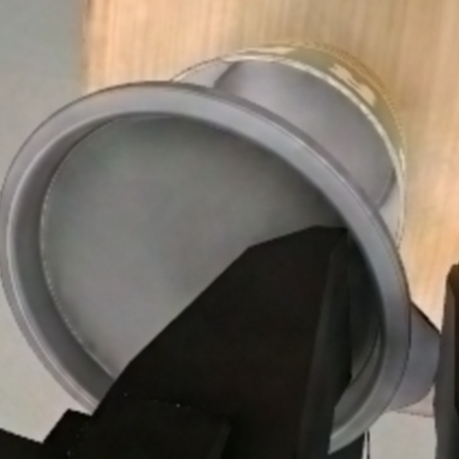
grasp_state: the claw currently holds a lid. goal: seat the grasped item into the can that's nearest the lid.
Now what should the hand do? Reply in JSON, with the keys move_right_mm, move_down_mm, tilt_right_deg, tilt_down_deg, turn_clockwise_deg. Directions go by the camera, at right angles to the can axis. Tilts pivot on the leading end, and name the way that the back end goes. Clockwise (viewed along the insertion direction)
{"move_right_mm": -0.2, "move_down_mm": 0.1, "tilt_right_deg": 2, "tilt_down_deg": -3, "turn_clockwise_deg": 0}

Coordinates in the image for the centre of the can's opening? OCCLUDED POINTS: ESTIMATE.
[254, 205]

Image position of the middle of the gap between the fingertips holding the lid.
[395, 308]

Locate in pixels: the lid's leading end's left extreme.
[47, 262]

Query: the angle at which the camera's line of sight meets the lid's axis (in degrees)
39°

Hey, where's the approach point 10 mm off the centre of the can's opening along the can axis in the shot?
[241, 222]

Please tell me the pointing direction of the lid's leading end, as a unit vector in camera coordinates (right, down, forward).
[0.21, -0.35, 0.91]

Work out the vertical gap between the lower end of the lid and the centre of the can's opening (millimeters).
37 mm

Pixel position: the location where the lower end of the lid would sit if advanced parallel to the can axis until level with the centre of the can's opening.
[255, 205]

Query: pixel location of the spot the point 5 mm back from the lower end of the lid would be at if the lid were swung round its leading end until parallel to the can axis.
[186, 300]
